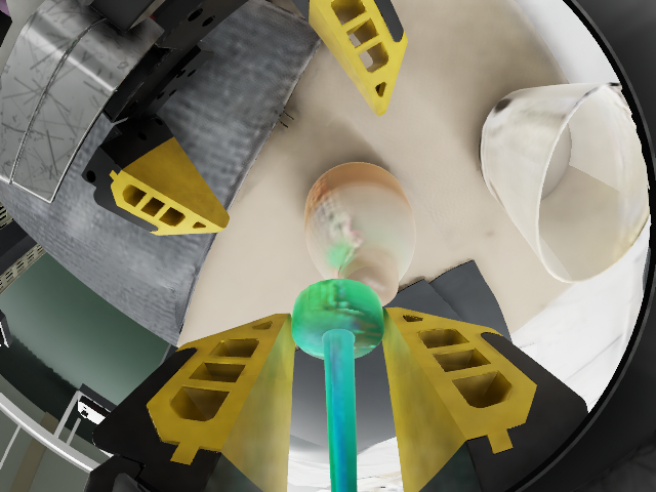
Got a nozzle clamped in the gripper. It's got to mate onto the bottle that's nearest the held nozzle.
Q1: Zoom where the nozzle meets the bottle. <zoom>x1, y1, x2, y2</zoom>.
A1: <zoom>100, 102, 490, 492</zoom>
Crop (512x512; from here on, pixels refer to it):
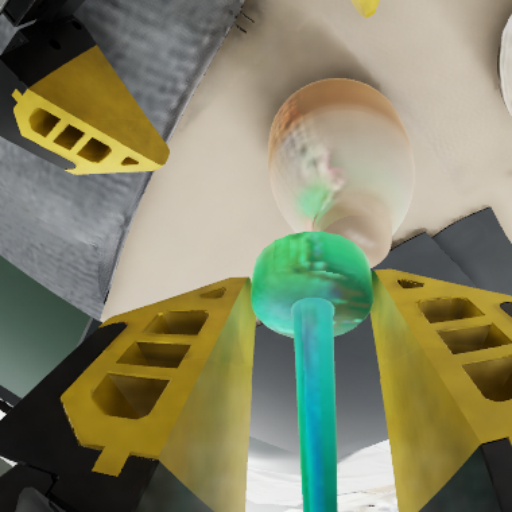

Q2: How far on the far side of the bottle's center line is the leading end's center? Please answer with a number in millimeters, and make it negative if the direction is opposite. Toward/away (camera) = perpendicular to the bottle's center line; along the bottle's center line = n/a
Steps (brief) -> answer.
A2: Leading end at (311, 273), bottle at (355, 245)
Gap along the axis ≈ 19.4 mm
Pushed straight on, it lands at (311, 230)
Its miss has a component of 19.1 px to the near side
Scale that way ≈ 2.46 px/mm
Offset = 19.1 / 2.46 = 7.8 mm
So: -7.8

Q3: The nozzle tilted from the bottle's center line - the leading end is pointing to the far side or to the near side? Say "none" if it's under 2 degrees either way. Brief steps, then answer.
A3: If it were straight, the nozzle would be seen about 43° from end-on
It's seen about 47° from end-on
Its tail end leans 47 - 43 = 4° to the far side, so its leading end points to the near side
So: Near side

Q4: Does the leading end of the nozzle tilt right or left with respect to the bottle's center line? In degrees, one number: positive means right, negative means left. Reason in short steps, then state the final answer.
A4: Leading end at (311, 273)
50 mm back along its center line: (315, 455)
If it were straight, that would be at (314, 450)
The difference has a component of 0.9 px left
At about 5.27 px/mm, that's 0.9 / 5.27 = 0.2 mm
Its tail end leans asin(0.2 / 50) = 0° that way
So: 0

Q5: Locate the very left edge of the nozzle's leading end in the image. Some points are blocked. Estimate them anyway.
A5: (254, 277)

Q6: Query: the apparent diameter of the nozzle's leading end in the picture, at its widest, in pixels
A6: 117 px

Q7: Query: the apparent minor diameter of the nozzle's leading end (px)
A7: 79 px

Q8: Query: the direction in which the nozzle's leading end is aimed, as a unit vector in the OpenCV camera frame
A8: [0.01, -0.57, 0.82]

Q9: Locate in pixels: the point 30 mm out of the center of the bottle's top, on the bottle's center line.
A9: (366, 316)

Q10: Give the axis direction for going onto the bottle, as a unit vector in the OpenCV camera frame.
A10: [0.01, -0.51, 0.86]
